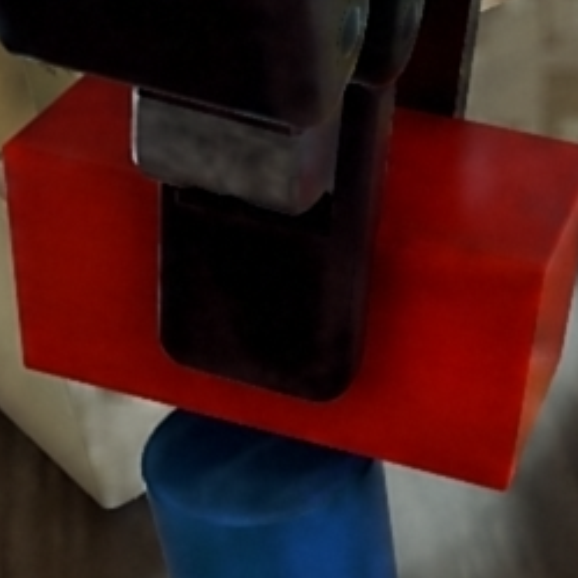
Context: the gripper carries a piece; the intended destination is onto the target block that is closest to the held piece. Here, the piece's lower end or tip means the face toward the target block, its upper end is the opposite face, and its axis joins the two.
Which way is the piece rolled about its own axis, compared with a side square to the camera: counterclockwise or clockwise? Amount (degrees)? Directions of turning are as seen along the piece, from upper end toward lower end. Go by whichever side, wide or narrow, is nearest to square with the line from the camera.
Clockwise, 18°

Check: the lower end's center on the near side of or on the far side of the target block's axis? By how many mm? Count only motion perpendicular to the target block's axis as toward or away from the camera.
Far side, 6 mm

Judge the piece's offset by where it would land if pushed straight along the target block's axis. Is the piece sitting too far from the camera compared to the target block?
Yes

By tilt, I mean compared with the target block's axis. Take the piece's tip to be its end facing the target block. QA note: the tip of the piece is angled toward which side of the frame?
Left

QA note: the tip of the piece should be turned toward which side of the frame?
Right

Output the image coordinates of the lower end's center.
(298, 364)

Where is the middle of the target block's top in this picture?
(259, 445)

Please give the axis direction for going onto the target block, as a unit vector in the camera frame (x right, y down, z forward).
[0.09, 0.74, 0.67]

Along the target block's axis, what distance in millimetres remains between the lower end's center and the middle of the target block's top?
7 mm

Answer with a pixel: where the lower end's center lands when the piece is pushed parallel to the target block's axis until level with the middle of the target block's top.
(305, 407)

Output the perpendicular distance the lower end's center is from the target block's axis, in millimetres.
9 mm
